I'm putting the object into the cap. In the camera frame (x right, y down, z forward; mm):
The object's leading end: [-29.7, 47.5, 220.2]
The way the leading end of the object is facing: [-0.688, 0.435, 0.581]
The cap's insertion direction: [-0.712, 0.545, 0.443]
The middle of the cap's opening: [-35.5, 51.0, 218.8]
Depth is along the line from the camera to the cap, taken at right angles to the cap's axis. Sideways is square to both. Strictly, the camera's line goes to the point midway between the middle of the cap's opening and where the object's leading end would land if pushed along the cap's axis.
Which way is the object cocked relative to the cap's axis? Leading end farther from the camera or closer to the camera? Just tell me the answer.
farther

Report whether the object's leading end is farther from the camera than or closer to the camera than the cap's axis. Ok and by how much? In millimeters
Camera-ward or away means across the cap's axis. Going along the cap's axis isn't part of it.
4.4 mm farther

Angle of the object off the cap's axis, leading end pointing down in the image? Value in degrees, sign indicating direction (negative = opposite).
-5
